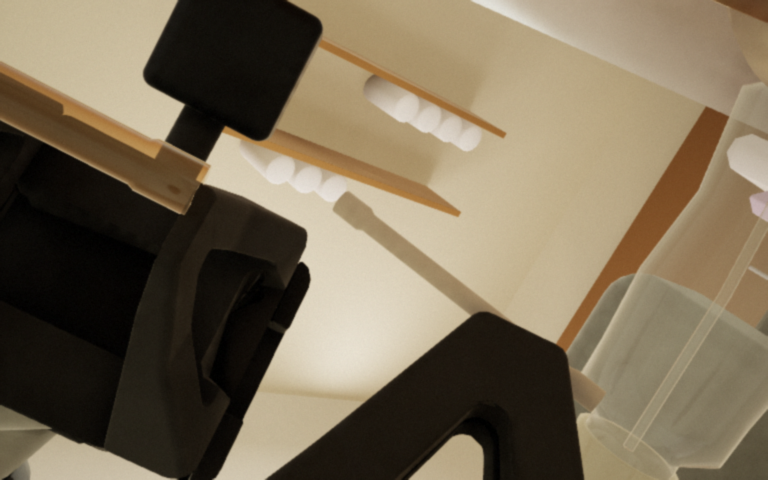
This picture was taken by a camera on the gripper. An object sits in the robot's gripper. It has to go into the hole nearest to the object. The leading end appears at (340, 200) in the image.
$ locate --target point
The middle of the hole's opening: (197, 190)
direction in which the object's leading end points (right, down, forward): [-0.77, -0.60, 0.22]

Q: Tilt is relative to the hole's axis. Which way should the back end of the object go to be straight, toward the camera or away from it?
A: Away from the camera, by 19°.
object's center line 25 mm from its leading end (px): (463, 296)

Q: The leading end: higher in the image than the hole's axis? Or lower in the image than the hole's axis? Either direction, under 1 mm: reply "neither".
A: higher

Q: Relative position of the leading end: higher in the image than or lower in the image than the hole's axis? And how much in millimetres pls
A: higher, 8.0 mm

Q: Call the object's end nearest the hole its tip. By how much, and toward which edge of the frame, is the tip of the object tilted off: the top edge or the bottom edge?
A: 13° toward the top edge

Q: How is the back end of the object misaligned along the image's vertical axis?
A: Tilted down
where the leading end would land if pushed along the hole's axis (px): (216, 144)
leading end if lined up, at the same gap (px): (319, 245)

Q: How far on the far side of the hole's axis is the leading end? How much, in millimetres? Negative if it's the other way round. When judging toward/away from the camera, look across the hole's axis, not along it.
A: -2.0
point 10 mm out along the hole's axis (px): (254, 216)
